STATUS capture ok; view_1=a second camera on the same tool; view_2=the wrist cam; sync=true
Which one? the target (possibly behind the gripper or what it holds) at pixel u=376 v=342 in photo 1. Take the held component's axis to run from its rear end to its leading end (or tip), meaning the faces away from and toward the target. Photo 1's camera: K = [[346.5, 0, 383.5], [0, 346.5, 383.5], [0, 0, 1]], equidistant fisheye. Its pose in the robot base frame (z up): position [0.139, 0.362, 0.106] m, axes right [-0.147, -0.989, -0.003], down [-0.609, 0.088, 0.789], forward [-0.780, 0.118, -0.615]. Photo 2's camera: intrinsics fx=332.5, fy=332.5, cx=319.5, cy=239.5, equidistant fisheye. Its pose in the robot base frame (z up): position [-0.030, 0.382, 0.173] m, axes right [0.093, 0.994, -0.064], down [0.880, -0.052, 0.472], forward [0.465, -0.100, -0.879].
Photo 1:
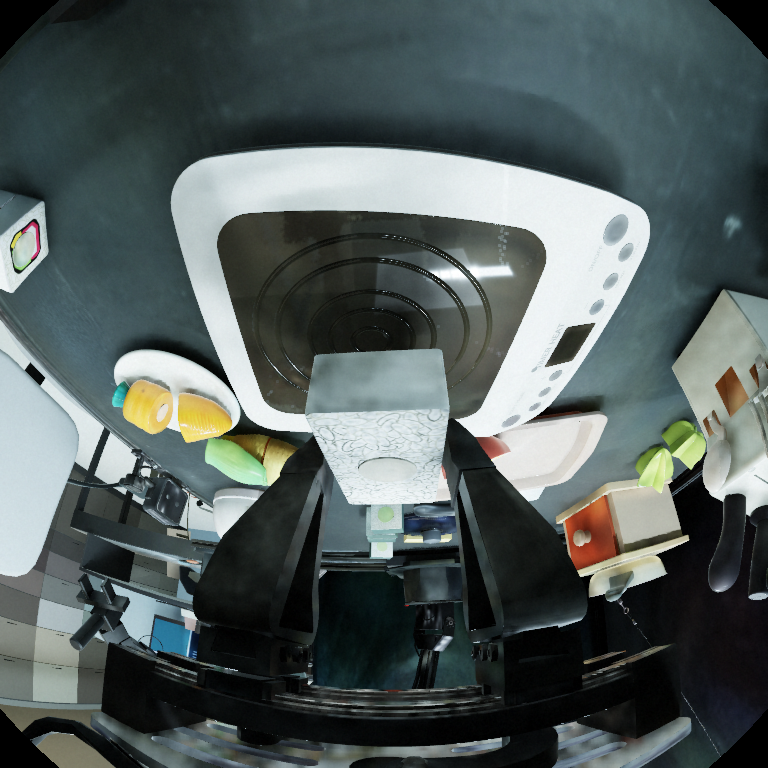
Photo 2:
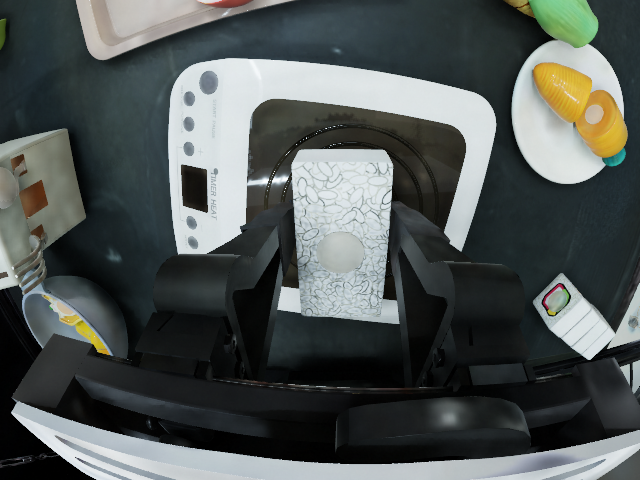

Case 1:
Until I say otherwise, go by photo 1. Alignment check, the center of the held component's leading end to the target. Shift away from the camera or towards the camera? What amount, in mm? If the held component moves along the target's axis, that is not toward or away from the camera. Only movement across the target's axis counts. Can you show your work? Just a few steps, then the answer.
Photo 1: leading end at (386, 418), target at (376, 342)
Photo 2: leading end at (342, 226), target at (348, 212)
Let g be the gap along the axis, d the offset away from photo 1's camera, and s the offset to the right in photo 1
s ≈ 4.1 mm
In photo 1 it looks 26.9 mm out along the axis: 0.71 g + 0.7 d - 0.01 s = 26.9
In photo 2 it looks 6.3 mm out along the axis: 0.4 g - 0.91 d - 0.13 s = 6.3
Solving: g = 31.6 mm, d = 6.4 mm
So: Towards, 6.4 mm
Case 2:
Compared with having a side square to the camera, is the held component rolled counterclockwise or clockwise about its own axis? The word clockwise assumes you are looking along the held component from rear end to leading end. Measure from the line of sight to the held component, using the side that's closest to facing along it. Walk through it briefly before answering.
Across its leading end, its midline runs from (336, 420) to (436, 416)
Square to the camera, that would run from (335, 418) to (436, 418)
So it's rolled about 4° counterclockwise
So: Counterclockwise
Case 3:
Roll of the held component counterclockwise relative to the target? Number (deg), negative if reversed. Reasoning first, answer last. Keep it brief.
Across its leading end, its midline runs from (336, 420) to (436, 416)
Matched to the target, that would run from (335, 416) to (436, 420)
So it's rolled about 8° counterclockwise
So: 8
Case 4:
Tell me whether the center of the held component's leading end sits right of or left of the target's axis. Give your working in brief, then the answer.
Leading end at (386, 418), target at (376, 342)
Gap along the axis ≈ 31.6 mm
Pushed straight on, it lands at (386, 353)
Its miss has a component of 10.0 px right
Scale that way ≈ 2.45 px/mm
Offset = 10.0 / 2.45 = 4.1 mm
So: Right
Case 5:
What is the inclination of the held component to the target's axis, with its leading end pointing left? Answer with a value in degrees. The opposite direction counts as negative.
0
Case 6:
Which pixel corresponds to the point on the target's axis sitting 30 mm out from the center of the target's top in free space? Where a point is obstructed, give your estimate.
(374, 404)
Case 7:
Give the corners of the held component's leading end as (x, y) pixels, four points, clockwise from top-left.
(313, 353), (442, 347), (432, 459), (351, 461)
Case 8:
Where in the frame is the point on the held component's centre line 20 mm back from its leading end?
(385, 469)
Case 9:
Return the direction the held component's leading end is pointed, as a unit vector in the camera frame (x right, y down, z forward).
[0.01, -0.79, 0.62]
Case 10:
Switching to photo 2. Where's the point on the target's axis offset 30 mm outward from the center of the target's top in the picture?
(349, 238)
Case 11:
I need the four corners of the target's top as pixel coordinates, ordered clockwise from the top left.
(225, 57), (504, 100), (433, 328), (224, 302)
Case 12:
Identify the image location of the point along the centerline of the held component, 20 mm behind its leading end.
(342, 249)
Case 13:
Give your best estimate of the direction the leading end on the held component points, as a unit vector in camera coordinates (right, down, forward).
[0.06, -0.47, 0.88]
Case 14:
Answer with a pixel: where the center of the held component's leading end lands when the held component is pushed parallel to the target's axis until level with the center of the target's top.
(342, 201)
